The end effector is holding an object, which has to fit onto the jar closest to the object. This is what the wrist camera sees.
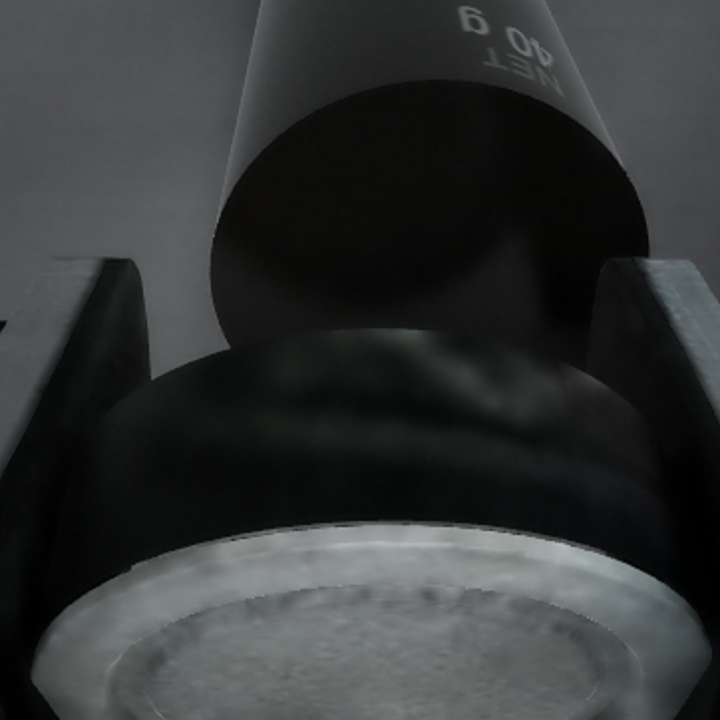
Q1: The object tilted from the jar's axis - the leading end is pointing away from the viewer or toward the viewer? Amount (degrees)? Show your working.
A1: If it were straight, the object would be seen about 48° from end-on
It's seen about 60° from end-on
Its rear end leans 60 - 48 = 12° away from the viewer, so its leading end points toward the viewer
Answer: Toward, 12 deg
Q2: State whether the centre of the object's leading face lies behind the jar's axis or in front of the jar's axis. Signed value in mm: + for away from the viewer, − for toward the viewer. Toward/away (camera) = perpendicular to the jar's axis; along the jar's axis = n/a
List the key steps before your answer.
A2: Leading end at (370, 518), jar at (430, 286)
Gap along the axis ≈ 28.4 mm
Pushed straight on, it lands at (364, 286)
Its miss has a component of 5.4 px toward the viewer
Scale that way ≈ 8.97 px/mm
Offset = 5.4 / 8.97 = 0.6 mm
Answer: -0.6
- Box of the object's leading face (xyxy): [67, 330, 664, 639]
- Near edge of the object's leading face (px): (342, 329)
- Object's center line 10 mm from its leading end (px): (373, 659)
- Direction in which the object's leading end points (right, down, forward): [-0.03, -0.76, 0.65]
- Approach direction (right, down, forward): [-0.04, -0.59, 0.80]
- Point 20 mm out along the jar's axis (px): (448, 435)
